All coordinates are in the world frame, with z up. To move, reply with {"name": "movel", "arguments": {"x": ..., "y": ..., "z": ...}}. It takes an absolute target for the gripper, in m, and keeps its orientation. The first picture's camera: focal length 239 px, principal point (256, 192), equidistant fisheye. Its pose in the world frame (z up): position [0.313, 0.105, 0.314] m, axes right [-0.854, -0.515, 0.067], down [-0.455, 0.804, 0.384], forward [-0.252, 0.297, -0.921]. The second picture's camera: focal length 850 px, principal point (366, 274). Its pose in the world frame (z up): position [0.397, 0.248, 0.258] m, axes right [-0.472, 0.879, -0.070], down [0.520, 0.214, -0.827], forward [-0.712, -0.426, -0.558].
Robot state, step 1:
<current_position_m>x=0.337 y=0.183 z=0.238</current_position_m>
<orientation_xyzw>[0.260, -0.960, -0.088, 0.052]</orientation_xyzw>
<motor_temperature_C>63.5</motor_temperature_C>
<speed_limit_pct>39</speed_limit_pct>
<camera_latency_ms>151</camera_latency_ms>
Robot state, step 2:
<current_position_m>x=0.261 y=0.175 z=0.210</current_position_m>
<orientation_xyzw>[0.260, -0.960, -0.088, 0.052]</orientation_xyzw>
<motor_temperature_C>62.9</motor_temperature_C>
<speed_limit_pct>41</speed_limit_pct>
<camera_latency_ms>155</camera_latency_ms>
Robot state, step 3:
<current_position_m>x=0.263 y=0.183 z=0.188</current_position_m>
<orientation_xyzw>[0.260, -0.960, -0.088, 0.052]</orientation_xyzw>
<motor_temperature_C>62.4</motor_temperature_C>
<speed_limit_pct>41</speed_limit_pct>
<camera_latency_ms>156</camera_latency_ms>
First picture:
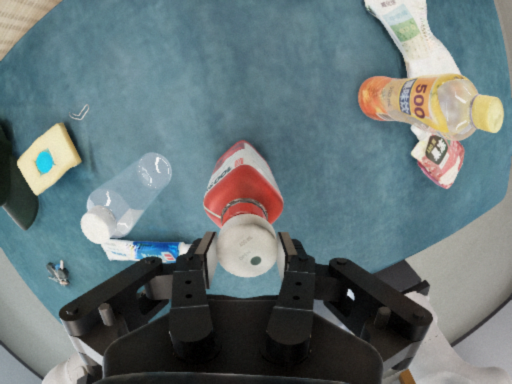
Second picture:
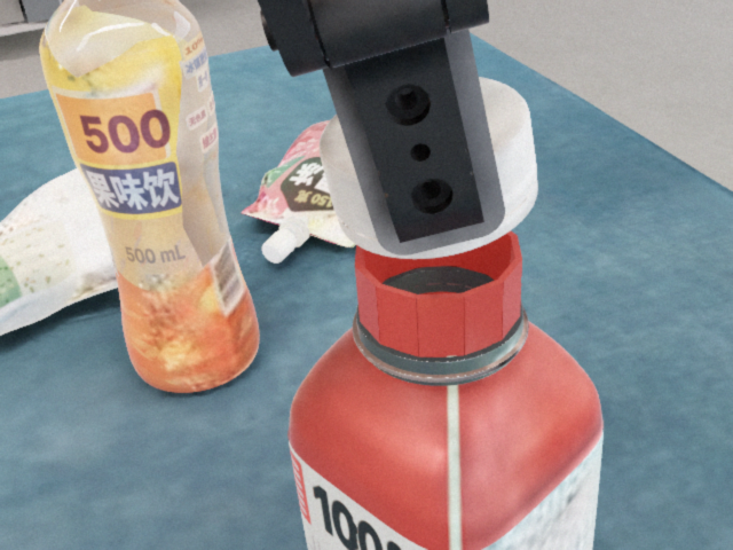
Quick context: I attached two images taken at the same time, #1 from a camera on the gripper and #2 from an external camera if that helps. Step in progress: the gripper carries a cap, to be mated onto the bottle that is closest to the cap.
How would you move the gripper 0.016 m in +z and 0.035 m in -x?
{"name": "movel", "arguments": {"x": 0.228, "y": 0.183, "z": 0.204}}
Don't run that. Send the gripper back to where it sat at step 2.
{"name": "movel", "arguments": {"x": 0.261, "y": 0.175, "z": 0.210}}
